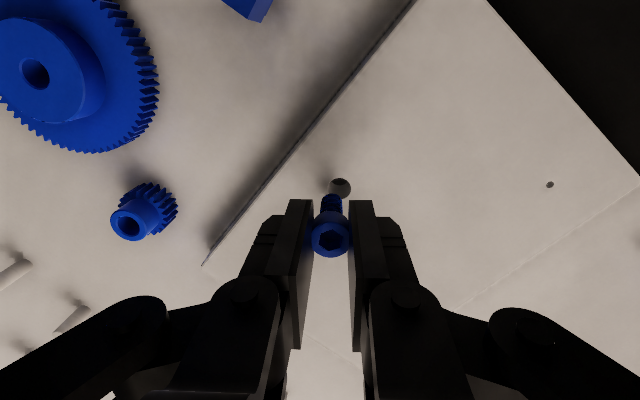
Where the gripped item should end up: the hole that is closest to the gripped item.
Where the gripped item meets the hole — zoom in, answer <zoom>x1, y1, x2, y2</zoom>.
<zoom>280, 150, 380, 250</zoom>
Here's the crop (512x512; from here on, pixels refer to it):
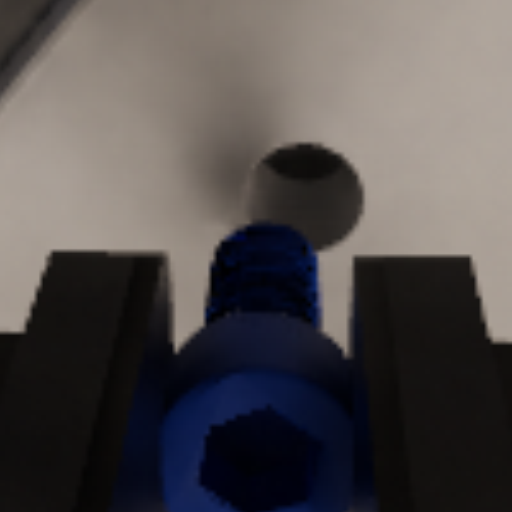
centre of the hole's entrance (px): (303,199)
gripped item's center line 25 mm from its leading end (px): (259,438)
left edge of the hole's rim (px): (244,196)
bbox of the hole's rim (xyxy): [245, 145, 361, 252]
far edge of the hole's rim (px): (300,252)
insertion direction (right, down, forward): [0.07, -0.44, 0.90]
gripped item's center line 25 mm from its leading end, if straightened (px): (249,455)
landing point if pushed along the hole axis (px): (267,237)
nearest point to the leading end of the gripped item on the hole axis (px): (302,231)

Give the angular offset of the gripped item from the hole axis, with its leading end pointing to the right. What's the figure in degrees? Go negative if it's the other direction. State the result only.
-1

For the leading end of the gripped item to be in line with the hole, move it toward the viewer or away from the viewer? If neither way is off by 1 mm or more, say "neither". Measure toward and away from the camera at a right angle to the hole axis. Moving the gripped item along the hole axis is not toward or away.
toward

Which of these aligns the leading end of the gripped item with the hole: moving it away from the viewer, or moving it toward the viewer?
toward

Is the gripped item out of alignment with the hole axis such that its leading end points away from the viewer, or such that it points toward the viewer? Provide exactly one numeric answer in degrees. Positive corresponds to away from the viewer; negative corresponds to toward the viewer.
+3
